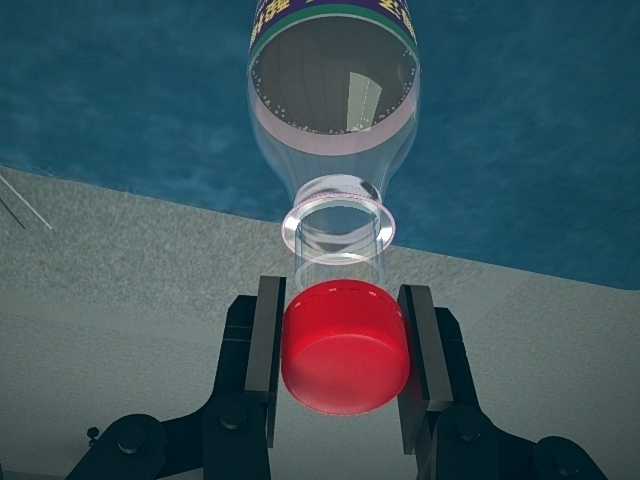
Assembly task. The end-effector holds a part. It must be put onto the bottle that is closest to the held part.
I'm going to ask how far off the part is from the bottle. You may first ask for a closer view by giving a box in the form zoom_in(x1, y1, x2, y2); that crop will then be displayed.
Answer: zoom_in(190, 200, 430, 440)
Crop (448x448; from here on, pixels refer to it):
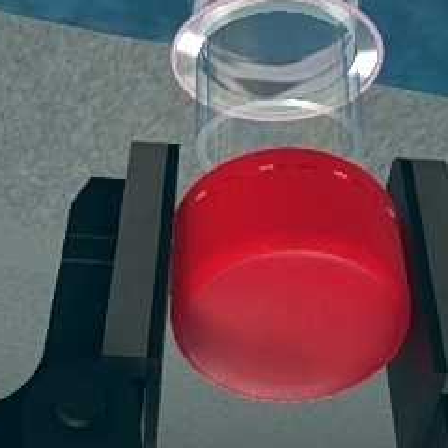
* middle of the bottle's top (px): (279, 149)
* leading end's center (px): (284, 235)
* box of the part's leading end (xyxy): [172, 147, 397, 313]
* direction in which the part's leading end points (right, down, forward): [-0.02, -0.57, 0.82]
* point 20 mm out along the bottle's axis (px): (283, 272)
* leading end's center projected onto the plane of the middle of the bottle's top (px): (281, 137)
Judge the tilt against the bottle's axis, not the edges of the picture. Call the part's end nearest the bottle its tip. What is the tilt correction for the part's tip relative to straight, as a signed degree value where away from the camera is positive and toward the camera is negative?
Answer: -18°
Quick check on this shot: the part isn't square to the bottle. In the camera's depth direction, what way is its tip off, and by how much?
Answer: Away from the camera, 18°
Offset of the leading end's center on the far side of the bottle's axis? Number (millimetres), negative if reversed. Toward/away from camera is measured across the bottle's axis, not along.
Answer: -3.1
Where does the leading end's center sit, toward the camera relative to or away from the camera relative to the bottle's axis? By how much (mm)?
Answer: toward, 3.1 mm
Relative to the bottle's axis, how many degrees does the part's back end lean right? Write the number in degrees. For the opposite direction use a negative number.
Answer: 2
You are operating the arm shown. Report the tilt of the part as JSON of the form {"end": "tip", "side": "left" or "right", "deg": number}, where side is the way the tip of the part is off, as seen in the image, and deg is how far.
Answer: {"end": "tip", "side": "left", "deg": 2}
